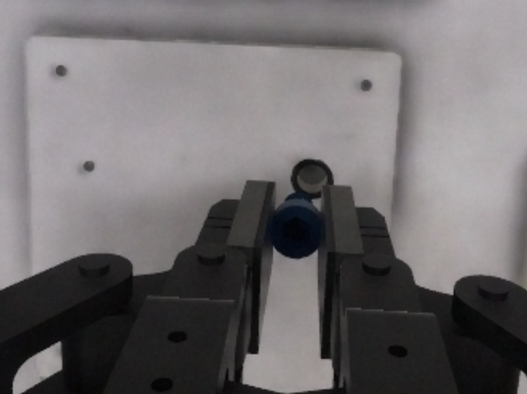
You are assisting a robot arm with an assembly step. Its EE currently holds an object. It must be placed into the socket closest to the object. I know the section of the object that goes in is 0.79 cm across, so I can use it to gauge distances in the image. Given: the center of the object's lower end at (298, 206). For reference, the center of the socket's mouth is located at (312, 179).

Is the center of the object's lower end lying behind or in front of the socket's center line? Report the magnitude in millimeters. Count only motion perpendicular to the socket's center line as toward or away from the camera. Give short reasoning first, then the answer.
Leading end at (298, 206), socket at (312, 179)
Gap along the axis ≈ 20.7 mm
Pushed straight in, it lands at (300, 183)
Its miss has a component of 5.1 px away from the viewer
Scale that way ≈ 3.22 px/mm
Offset = 5.1 / 3.22 = 1.6 mm
Answer: 1.6 mm behind

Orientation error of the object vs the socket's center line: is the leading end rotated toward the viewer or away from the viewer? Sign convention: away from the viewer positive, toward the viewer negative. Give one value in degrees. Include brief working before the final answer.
If it were straight, the object would be seen about 19° from end-on
It's seen about 12° from end-on
Its tail end leans 19 - 12 = 7° toward the viewer, so its leading end points away from the viewer
Answer: 7
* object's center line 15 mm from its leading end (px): (297, 219)
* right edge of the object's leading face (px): (313, 207)
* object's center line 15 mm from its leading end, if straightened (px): (295, 226)
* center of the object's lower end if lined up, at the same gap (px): (310, 201)
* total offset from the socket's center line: 3.6 mm
